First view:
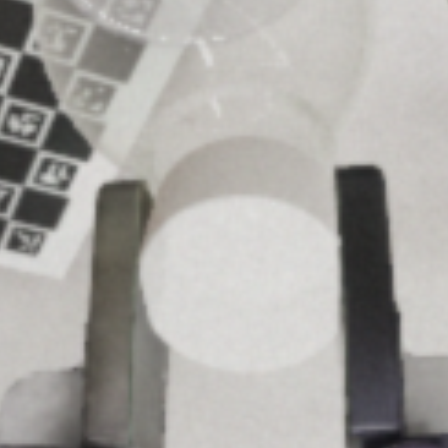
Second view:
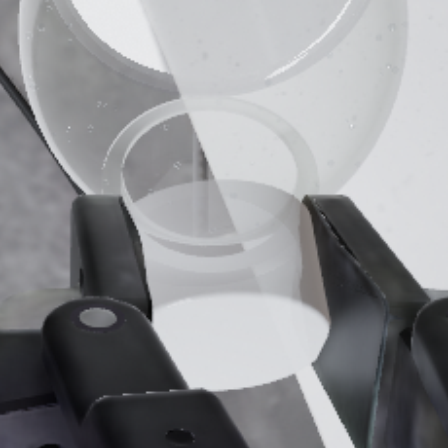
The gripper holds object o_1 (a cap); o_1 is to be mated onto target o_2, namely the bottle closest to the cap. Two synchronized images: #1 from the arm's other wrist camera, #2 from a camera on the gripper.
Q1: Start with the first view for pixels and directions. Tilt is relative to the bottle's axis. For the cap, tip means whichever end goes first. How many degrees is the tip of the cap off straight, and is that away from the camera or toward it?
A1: 19°, away from the camera
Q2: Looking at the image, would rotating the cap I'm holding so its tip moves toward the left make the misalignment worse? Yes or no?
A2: No
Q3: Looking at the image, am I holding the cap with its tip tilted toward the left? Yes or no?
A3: No
